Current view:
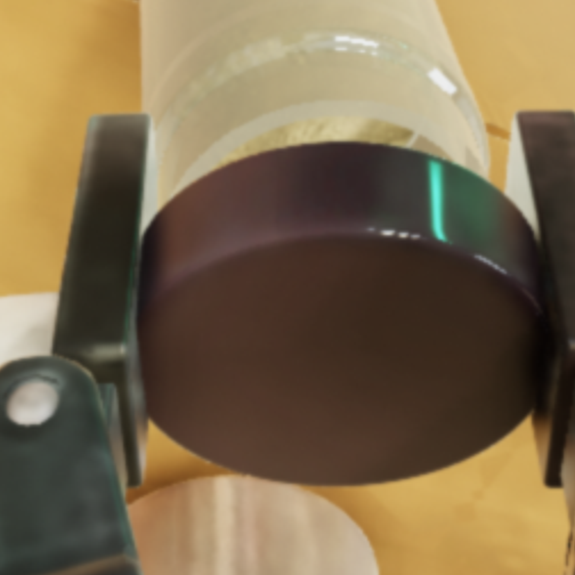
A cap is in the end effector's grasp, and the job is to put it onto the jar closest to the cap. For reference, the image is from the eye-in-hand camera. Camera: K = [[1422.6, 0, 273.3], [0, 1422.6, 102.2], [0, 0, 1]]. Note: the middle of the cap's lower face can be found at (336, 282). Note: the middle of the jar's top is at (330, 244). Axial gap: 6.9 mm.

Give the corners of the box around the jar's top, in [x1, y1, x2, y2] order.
[161, 101, 497, 371]
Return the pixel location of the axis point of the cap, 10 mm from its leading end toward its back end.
(339, 358)
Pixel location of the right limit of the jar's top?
(499, 211)
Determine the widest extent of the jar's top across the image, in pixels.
344
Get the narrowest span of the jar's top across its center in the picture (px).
265
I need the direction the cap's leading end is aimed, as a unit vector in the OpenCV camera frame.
[0.00, -0.69, 0.72]
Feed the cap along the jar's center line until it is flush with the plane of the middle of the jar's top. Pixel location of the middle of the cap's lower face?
(328, 243)
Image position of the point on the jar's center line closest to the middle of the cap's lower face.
(337, 283)
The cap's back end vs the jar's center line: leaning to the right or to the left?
Left
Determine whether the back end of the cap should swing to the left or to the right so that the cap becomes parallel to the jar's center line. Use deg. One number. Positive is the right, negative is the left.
+7
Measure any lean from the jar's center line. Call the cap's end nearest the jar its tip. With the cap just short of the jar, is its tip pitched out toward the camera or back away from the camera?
Out toward the camera
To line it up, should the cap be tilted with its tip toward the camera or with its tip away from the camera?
Tilt it 10° with its tip away from the camera.
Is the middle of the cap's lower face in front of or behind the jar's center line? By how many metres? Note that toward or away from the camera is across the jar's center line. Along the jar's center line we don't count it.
0.0002 m in front
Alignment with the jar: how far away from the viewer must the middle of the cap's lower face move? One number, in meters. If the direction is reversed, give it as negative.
+0.0002
